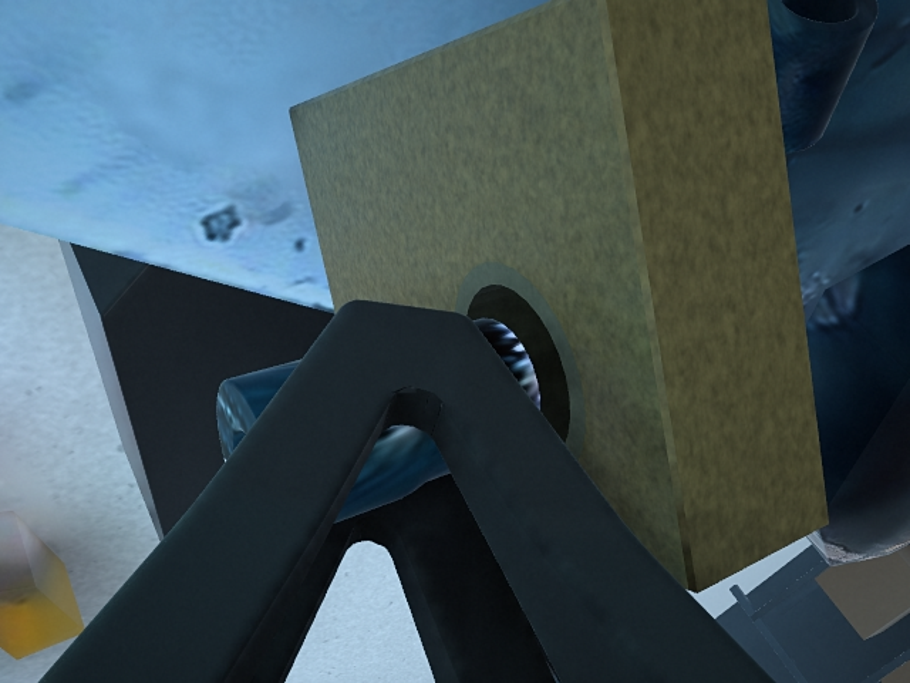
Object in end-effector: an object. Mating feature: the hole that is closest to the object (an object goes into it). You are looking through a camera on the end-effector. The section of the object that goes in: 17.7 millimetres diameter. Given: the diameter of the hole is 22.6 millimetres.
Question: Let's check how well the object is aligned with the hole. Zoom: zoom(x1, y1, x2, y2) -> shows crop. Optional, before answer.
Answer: zoom(340, 200, 650, 510)
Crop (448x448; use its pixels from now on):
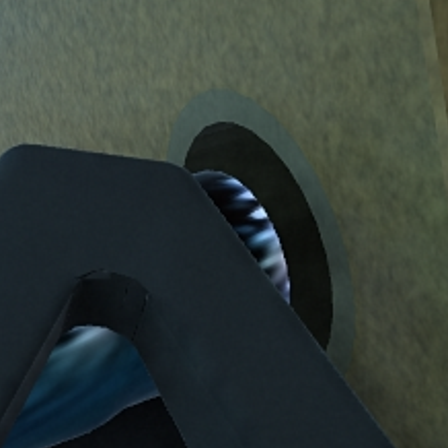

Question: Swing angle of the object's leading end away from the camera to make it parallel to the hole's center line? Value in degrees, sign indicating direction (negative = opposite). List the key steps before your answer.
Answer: If it were straight, the object would be seen about 62° from end-on
It's seen about 58° from end-on
Its back end leans 62 - 58 = 4° toward the camera, so its leading end points away from the camera
So: -4

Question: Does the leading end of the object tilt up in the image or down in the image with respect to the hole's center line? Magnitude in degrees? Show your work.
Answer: Leading end at [232, 263]
10 mm back along its center line: [131, 295]
If it were straight, that would be at [129, 299]
The difference has a component of 3.0 px up in the image
At about 12.44 px/mm, that's 3.0 / 12.44 = 0.2 mm
Its back end leans asin(0.2 / 10) = 1° that way, so its leading end points down in the image
So: Down, 1°

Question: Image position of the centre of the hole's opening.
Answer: [251, 252]

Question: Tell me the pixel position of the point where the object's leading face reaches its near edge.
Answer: [284, 246]

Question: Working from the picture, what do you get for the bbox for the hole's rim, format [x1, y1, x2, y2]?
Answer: [180, 122, 332, 379]

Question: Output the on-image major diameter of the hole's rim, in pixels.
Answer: 269 px

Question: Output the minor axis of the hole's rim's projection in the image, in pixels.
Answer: 130 px

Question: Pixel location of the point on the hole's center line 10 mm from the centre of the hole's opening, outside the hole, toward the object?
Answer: [149, 287]

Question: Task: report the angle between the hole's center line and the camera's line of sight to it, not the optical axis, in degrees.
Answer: 61°

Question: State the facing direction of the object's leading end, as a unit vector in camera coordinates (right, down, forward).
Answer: [0.84, -0.23, 0.49]

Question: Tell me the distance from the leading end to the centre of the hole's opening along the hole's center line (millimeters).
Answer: 2.0 mm

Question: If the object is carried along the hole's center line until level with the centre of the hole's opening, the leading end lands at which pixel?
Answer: [251, 257]
